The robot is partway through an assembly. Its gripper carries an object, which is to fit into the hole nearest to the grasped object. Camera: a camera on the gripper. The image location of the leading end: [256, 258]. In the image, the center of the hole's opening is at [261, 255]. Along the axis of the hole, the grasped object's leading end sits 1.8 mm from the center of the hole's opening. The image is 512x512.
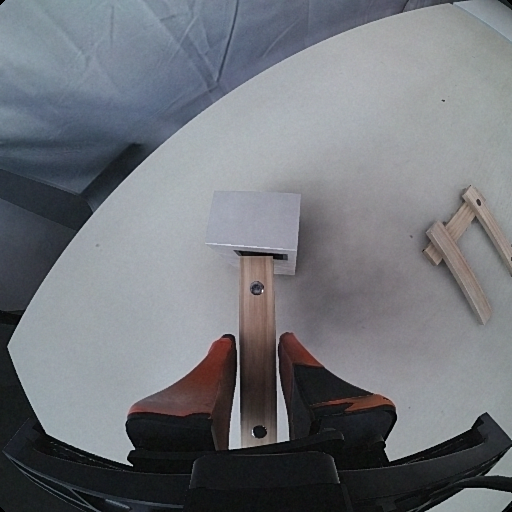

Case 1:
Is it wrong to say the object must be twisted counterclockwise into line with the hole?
No
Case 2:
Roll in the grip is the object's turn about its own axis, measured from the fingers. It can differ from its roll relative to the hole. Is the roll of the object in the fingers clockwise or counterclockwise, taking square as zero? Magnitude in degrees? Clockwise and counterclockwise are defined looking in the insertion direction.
2° clockwise
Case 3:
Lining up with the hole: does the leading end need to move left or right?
Right
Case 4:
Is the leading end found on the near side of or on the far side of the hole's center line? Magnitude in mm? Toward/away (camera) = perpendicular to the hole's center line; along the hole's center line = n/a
Unclear from this view: somewhere between 3 mm to the near side and 8 mm to the far side. I'd look again from closer, or from another side.
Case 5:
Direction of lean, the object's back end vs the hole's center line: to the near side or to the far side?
Near side
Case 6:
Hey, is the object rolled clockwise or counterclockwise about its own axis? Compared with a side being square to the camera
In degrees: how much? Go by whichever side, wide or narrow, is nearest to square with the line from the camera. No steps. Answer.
3° clockwise
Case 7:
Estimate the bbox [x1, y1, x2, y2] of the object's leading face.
[239, 255, 273, 260]
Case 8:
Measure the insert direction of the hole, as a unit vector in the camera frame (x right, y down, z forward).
[0.11, -0.97, 0.21]
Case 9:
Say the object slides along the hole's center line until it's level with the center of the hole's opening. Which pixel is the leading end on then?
[256, 254]
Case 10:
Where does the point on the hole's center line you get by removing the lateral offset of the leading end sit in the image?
[261, 258]
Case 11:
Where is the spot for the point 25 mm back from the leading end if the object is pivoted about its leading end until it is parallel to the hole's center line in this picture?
[250, 303]
